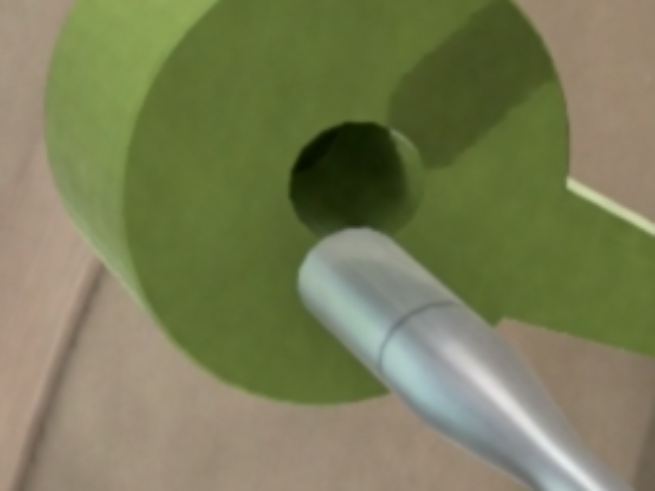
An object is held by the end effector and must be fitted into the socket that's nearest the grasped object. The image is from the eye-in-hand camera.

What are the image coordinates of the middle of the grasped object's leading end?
(350, 274)
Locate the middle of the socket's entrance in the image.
(358, 184)
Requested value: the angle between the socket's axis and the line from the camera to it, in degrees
29
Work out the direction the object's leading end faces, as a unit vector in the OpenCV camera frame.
[-0.58, -0.50, 0.65]
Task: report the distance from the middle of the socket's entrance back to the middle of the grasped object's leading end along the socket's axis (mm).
13.6
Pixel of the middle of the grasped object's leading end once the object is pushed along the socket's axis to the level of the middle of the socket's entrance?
(310, 239)
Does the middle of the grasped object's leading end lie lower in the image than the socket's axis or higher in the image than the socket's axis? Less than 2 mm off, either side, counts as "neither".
lower
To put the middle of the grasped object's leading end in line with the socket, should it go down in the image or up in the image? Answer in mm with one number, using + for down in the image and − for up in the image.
-6.3
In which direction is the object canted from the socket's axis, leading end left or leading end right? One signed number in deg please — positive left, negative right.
6
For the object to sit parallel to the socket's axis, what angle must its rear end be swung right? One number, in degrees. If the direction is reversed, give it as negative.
-6
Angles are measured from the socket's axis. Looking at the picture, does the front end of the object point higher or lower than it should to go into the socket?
higher
